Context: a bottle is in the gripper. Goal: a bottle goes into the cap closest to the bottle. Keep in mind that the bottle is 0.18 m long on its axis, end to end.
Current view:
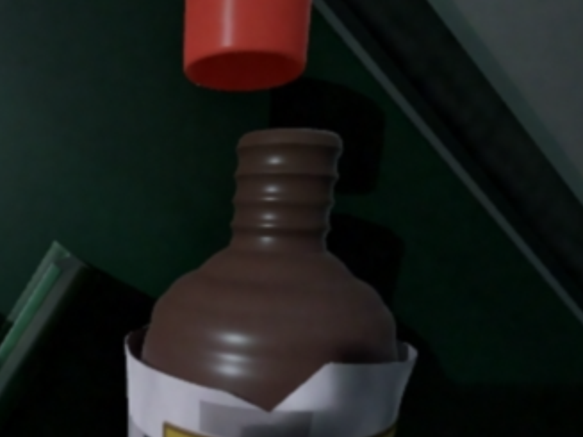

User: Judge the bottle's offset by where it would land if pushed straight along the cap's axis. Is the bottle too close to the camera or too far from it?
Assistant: Too close

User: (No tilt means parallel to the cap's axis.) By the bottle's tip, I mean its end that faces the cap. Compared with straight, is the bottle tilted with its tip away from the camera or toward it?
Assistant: It's tilted with its tip toward the camera.

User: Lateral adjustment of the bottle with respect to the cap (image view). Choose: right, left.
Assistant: Left

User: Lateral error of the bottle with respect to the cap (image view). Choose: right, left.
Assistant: Right
